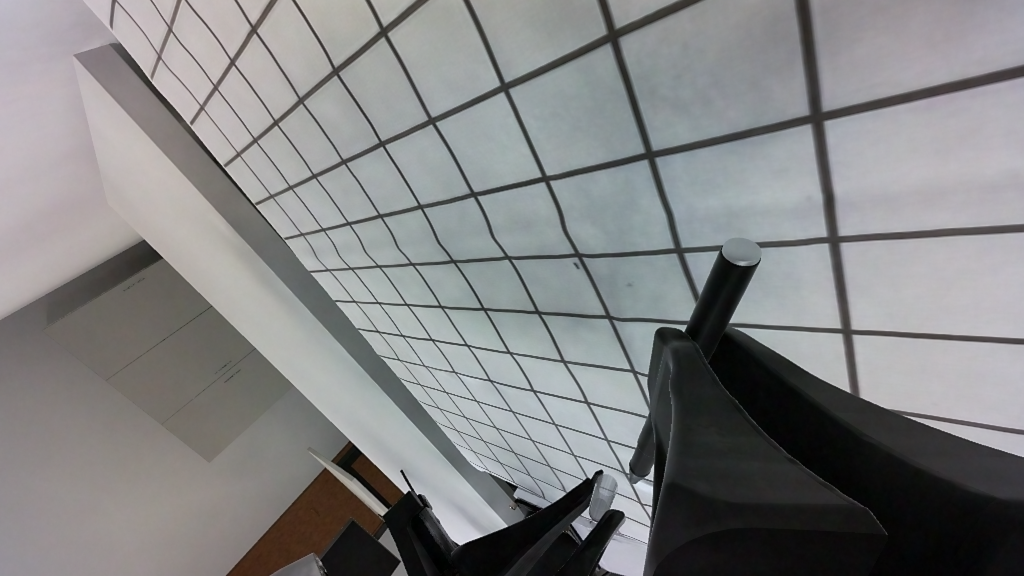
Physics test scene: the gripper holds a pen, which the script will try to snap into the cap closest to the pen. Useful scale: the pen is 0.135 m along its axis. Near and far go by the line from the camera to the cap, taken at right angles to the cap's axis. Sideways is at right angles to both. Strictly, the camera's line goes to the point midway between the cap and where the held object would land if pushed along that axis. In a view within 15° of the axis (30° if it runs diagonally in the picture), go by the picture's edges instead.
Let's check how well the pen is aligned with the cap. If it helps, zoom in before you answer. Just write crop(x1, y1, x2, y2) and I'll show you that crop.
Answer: crop(570, 410, 700, 540)
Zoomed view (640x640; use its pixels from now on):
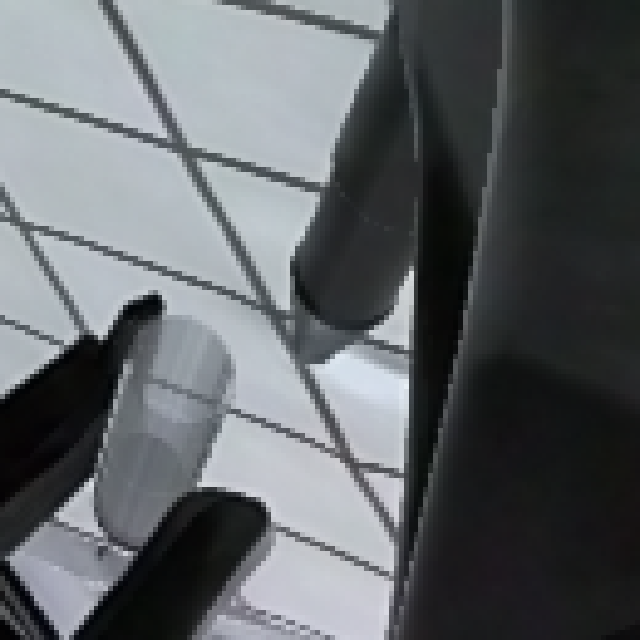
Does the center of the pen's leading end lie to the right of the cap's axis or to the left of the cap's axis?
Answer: right
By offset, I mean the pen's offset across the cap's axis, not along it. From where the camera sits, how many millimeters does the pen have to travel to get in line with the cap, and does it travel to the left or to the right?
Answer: 9 mm, to the left
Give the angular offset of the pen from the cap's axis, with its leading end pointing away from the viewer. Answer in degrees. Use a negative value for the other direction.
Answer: -0.9
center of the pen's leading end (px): (312, 346)
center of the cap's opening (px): (181, 370)
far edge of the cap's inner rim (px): (200, 325)
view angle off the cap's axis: 19.7 degrees
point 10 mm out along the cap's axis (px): (194, 331)
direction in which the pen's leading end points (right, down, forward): [0.04, 0.68, 0.73]
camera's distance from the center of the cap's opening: 21.6 cm
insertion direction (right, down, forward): [0.05, 0.67, 0.74]
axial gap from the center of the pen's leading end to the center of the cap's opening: 7 mm
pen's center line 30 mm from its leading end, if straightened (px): (373, 212)
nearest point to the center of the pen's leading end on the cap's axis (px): (190, 344)
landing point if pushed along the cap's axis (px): (300, 372)
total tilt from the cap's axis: 1.0 degrees
